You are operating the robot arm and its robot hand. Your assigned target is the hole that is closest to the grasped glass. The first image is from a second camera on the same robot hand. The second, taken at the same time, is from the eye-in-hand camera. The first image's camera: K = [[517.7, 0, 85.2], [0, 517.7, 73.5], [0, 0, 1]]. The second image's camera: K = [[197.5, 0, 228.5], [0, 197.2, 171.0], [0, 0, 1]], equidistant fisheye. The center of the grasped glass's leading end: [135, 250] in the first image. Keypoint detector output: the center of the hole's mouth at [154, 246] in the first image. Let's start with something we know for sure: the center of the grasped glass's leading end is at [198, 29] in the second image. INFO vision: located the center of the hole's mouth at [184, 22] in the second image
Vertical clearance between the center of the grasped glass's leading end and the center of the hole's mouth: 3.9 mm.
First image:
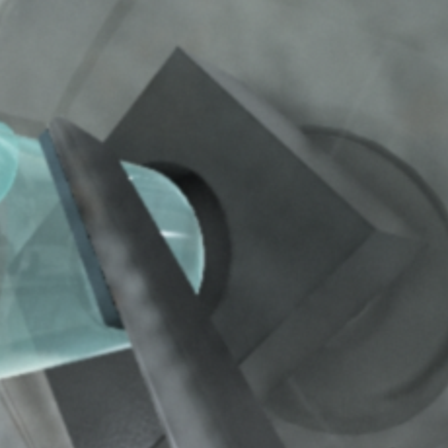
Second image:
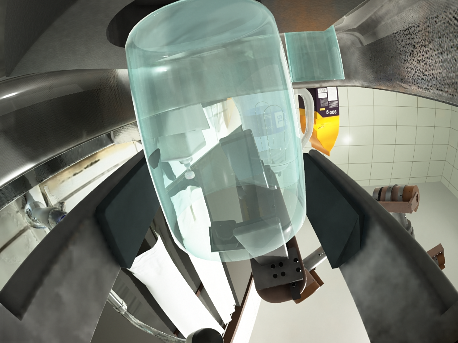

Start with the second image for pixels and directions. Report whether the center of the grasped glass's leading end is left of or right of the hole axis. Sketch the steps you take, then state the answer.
Leading end at [198, 29], hole at [184, 22]
Gap along the axis ≈ 3.9 mm
Pushed straight in, it lands at [197, 20]
Its miss has a component of 12.8 px right
Scale that way ≈ 2.91 px/mm
Offset = 12.8 / 2.91 = 4.4 mm
Answer: right
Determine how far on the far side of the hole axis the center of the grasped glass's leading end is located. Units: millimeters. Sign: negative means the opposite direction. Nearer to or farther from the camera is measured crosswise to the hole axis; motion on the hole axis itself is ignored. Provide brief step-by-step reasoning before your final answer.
The second image: leading end at [198, 29], hole at [184, 22]
The first image: leading end at [135, 250], hole at [154, 246]
Let g be the gap along the axis, d the offset away from the second image's camera, and s the offset to the right in the second image
s ≈ 4.4 mm
In the second image it looks 3.7 mm out along the axis: 0.93 g + 0.38 d - 0.01 s = 3.7
In the first image it looks 1.9 mm across the axis (down is positive): -0.85 d + 0.52 s = 1.9
Solving: g = 3.8 mm, d = 0.5 mm
Answer: 0.5
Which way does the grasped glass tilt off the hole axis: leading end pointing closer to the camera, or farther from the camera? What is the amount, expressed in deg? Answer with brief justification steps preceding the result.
If it were straight, the grasped glass would be seen about 71° from end-on
It's seen about 68° from end-on
Its back end leans 71 - 68 = 3° closer to the camera, so its leading end points farther from the camera
Answer: farther, 3 degrees
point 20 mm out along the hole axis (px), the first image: [110, 241]
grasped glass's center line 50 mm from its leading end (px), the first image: [8, 247]
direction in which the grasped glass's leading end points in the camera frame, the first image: [0.69, 0.25, 0.68]
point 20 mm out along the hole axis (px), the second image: [194, 74]
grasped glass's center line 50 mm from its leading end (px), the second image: [227, 164]
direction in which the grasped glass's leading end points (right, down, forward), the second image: [-0.19, -0.92, -0.34]
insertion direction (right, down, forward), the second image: [-0.18, -0.90, -0.39]
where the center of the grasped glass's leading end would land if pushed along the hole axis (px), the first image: [143, 251]
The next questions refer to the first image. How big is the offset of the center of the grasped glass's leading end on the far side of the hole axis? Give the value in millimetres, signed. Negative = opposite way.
4.0
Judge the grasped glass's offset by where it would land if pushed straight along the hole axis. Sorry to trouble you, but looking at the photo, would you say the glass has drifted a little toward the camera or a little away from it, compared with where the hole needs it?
away
